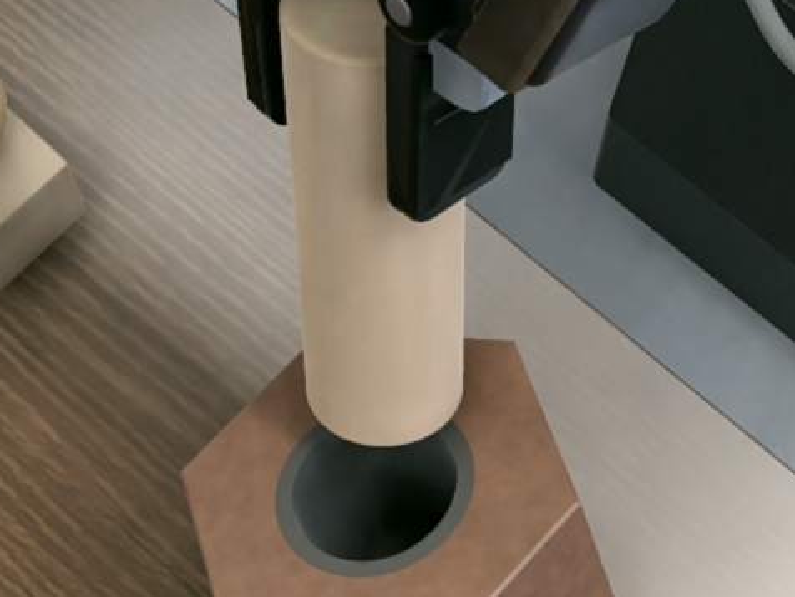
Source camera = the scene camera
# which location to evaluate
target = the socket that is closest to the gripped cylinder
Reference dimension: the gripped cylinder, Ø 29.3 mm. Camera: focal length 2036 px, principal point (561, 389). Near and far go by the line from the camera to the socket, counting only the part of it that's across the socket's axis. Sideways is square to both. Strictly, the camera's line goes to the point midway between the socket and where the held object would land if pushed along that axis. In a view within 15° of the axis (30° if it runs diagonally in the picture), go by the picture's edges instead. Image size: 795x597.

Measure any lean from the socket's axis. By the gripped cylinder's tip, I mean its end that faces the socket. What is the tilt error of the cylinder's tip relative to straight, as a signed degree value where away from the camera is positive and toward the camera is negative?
-2°
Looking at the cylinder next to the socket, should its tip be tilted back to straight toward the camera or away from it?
Its tip should be tilted back away from the camera.
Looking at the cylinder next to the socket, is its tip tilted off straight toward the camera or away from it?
Its tip is tilted off toward the camera.
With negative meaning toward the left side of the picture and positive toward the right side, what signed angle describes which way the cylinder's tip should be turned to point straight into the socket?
+16°
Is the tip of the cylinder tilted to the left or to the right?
The tip is tilted to the left.
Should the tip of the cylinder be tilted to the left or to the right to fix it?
The tip should be tilted to the right.
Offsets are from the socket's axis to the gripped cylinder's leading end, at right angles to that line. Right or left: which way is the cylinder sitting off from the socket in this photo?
right
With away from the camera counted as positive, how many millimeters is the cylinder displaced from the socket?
15.7 mm
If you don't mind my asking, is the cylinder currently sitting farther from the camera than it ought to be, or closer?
farther
